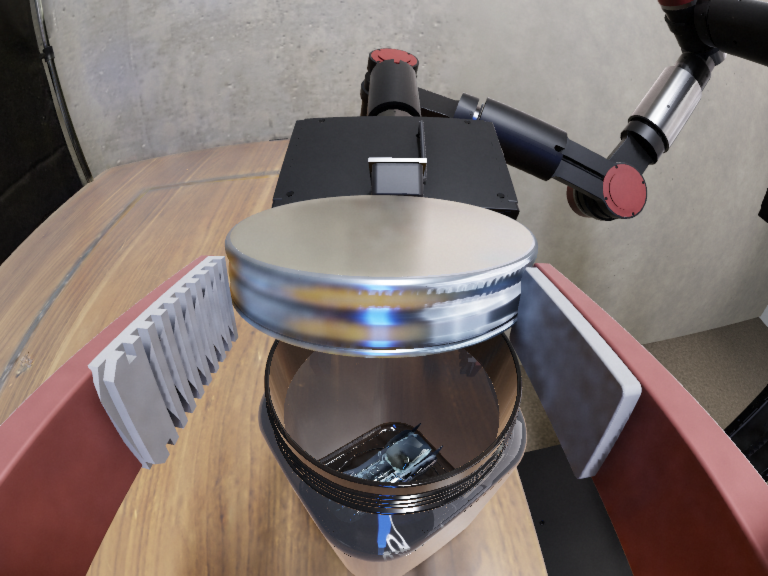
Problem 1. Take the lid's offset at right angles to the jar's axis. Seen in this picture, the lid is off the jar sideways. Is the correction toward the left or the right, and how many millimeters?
Toward the right, 3.7 mm

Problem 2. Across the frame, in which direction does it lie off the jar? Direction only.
left

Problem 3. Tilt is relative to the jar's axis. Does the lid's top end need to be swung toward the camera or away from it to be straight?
The top end needs to be swung toward the camera.

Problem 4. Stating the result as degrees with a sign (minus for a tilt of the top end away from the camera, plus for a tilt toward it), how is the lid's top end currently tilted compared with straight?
-15°

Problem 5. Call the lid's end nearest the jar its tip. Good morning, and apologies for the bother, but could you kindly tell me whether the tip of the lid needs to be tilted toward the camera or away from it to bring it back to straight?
Away

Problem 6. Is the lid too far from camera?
Yes
